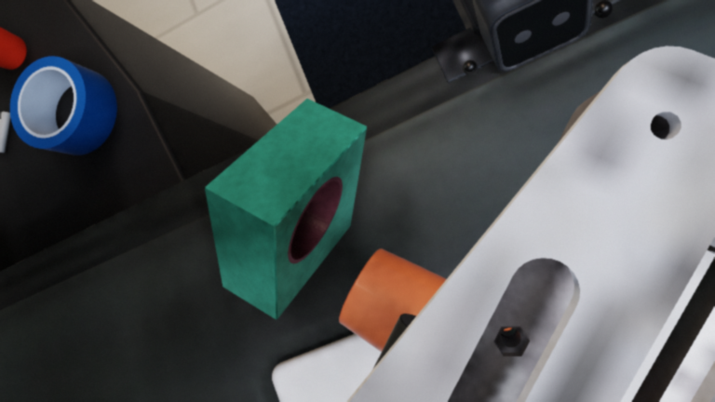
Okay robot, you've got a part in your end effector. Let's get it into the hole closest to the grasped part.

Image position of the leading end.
(360, 285)
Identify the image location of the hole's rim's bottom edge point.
(294, 259)
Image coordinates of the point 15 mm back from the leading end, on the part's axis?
(392, 303)
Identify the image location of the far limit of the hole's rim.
(327, 227)
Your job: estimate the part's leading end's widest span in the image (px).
85
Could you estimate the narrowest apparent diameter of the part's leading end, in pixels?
13
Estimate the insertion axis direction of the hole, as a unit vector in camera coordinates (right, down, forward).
[-0.86, -0.44, 0.25]
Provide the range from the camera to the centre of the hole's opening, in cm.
21.7 cm
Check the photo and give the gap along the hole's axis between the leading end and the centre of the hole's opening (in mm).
32.5
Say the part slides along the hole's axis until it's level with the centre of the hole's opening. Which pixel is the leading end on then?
(294, 247)
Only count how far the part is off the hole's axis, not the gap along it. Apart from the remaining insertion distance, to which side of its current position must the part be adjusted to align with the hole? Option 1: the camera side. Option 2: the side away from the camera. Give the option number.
2
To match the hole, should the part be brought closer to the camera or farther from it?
Farther
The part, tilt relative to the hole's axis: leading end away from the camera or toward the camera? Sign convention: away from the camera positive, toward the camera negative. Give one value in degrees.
-1
